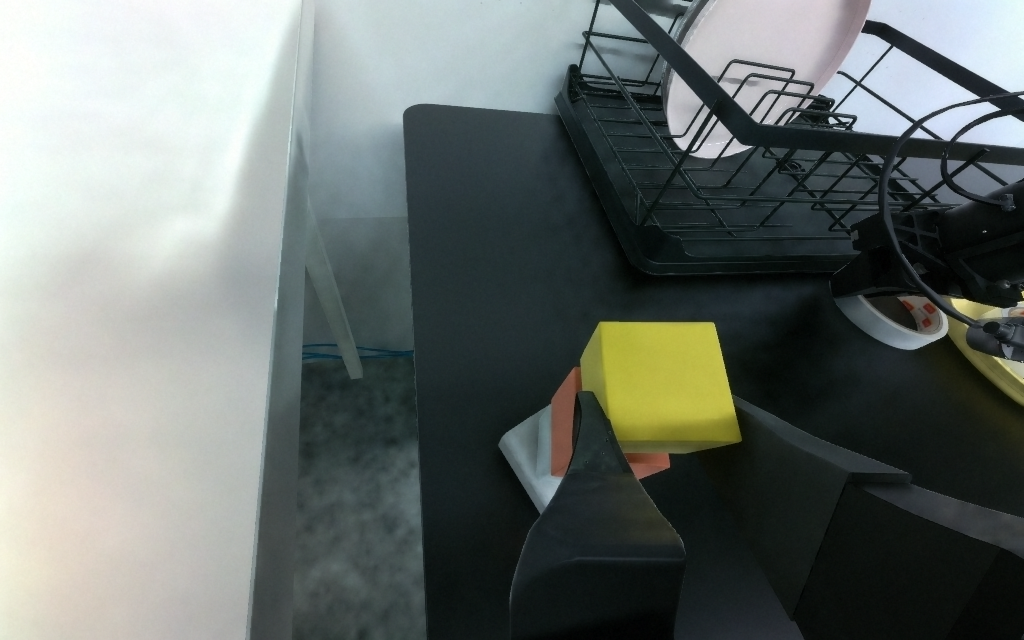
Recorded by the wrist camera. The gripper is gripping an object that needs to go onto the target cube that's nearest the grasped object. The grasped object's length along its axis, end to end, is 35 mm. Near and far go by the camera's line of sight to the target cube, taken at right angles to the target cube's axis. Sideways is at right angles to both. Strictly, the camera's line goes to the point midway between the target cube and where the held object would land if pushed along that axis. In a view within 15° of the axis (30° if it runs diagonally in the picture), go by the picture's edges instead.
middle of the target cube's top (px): [620, 413]
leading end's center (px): [630, 403]
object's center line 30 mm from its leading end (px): [659, 381]
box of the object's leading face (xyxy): [579, 358, 686, 453]
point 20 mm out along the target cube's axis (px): [645, 393]
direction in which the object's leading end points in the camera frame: [0.02, 0.42, 0.91]
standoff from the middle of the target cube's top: 6 mm
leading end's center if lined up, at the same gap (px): [627, 407]
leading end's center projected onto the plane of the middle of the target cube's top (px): [622, 409]
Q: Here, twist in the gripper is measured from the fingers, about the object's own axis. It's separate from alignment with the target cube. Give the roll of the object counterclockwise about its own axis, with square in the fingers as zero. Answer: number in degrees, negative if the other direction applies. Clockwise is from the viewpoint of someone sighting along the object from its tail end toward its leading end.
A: -0.3
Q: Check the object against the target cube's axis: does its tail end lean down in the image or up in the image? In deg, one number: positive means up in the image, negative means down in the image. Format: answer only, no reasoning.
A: -0.7
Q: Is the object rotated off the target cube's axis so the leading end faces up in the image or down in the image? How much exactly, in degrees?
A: up, 0.7 deg
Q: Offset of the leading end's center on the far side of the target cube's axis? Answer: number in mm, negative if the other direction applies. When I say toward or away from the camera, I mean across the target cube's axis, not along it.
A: 2
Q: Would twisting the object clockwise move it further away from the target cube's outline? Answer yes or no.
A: No
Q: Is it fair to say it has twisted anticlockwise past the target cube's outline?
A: Yes
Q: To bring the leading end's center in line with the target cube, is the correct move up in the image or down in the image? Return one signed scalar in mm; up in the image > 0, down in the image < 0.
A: -1
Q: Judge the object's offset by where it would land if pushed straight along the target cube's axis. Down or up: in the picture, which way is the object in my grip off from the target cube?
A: up
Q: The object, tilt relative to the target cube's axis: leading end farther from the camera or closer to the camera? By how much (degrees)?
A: farther, 14.0 deg
